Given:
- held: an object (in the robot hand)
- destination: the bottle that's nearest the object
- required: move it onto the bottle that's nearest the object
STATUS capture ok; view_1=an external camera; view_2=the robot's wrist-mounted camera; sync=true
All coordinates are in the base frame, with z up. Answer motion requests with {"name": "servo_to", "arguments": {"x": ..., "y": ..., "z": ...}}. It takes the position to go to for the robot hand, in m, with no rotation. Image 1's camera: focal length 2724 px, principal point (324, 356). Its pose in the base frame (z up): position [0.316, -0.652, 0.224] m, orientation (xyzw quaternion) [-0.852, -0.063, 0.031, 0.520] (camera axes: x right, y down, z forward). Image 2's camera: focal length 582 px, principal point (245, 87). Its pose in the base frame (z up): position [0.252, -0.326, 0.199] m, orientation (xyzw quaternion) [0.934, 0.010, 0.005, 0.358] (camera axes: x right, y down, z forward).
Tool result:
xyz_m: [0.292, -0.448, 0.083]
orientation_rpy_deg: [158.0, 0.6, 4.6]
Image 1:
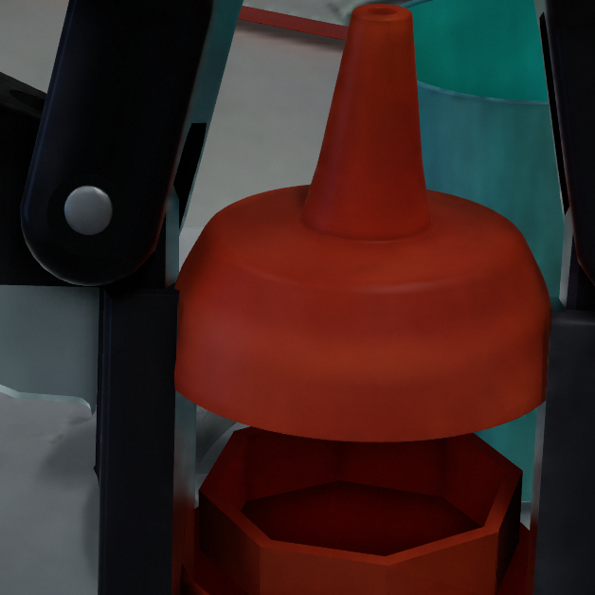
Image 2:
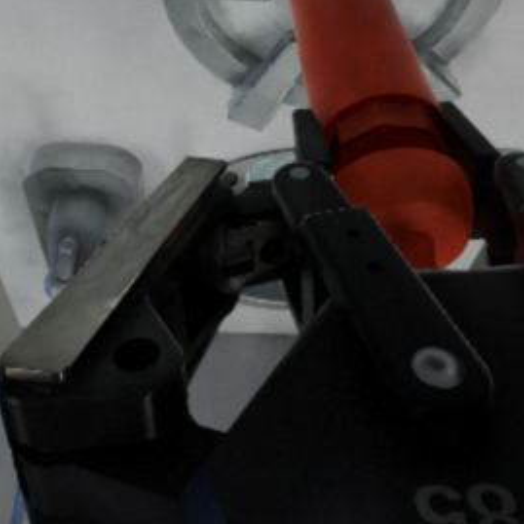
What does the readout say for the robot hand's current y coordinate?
-0.448
